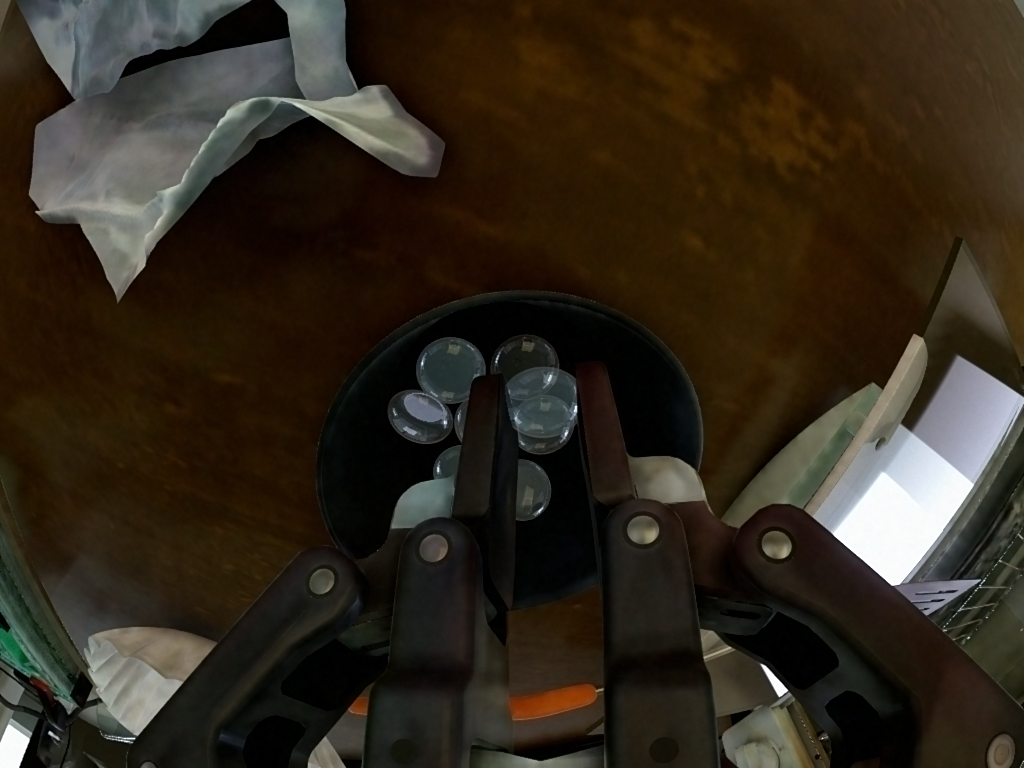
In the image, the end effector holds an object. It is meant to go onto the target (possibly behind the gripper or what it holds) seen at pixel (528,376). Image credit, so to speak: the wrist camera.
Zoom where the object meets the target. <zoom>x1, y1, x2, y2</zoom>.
<zoom>470, 290, 620, 440</zoom>
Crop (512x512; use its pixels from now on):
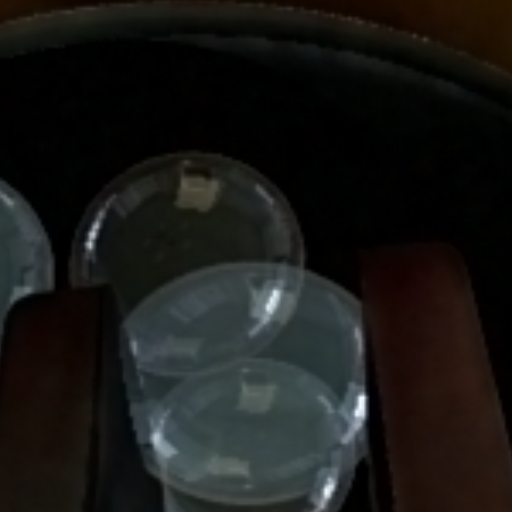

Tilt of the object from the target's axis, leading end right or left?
Right

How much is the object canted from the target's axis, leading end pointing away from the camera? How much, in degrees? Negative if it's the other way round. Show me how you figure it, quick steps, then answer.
If it were straight, the object would be seen about 28° from end-on
It's seen about 41° from end-on
Its back end leans 41 - 28 = 13° farther from the camera, so its leading end points closer to the camera
Answer: -13

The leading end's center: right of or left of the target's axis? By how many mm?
Right, 2.0 mm

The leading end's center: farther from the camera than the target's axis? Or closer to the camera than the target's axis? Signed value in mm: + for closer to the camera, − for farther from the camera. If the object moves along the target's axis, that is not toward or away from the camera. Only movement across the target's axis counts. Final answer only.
2.2

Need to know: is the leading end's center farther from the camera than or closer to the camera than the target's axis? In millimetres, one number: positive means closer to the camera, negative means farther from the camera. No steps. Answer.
2.2
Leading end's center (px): (248, 352)
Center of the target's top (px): (198, 295)
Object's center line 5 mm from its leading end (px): (250, 403)
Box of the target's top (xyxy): [124, 226, 270, 360]
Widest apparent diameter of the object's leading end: 265 px
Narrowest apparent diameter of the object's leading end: 199 px
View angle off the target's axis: 25°
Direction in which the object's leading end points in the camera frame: [0.03, -0.65, 0.76]
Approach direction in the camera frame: [-0.11, -0.42, 0.90]
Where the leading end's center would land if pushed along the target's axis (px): (213, 262)
